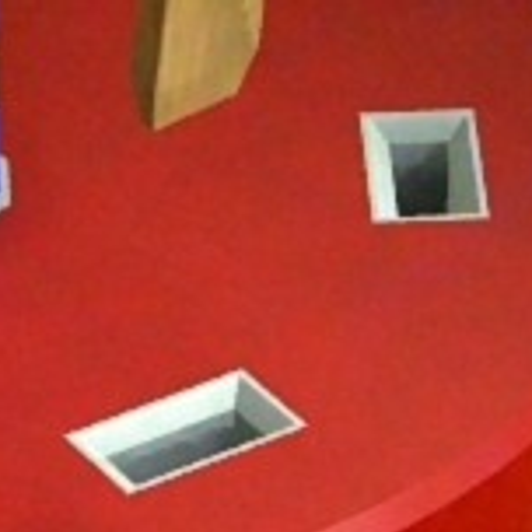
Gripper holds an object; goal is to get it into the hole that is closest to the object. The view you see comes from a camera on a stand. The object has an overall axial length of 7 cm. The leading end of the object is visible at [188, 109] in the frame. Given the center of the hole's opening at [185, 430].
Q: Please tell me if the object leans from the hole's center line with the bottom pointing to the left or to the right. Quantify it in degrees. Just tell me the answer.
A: left, 6°
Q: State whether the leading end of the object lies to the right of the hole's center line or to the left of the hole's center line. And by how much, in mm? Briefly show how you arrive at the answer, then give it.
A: Bottom at [188, 109], hole at [185, 430]
Gap along the axis ≈ 24.8 mm
Pushed straight in, it lands at [193, 427]
Its miss has a component of 8.4 px to the right
Scale that way ≈ 15.09 px/mm
Offset = 8.4 / 15.09 = 0.6 mm
So: right, 0.6 mm
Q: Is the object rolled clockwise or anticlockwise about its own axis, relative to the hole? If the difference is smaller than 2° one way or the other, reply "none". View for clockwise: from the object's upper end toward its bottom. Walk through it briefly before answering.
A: Across its bottom, its midline runs from [177, 102] to [198, 117]
Matched to the hole, that would run from [179, 101] to [196, 118]
So it's rolled about 10° anticlockwise
So: anticlockwise
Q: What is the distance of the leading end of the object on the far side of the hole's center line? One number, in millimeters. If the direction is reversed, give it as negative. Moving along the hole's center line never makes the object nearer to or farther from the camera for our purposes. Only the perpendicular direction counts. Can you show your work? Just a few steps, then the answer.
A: Bottom at [188, 109], hole at [185, 430]
Gap along the axis ≈ 24.8 mm
Pushed straight in, it lands at [193, 427]
Its miss has a component of 3.6 px further from the camera
Scale that way ≈ 8.65 px/mm
Offset = 3.6 / 8.65 = 0.4 mm
So: +0.4
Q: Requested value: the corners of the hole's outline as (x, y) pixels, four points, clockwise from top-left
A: [86, 438], [236, 381], [284, 423], [133, 481]
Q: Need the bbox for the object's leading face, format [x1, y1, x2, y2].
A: [135, 84, 240, 136]
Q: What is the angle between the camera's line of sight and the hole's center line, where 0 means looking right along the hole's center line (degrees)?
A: 55°
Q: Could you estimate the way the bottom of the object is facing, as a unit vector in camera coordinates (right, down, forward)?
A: [-0.07, 0.76, 0.64]
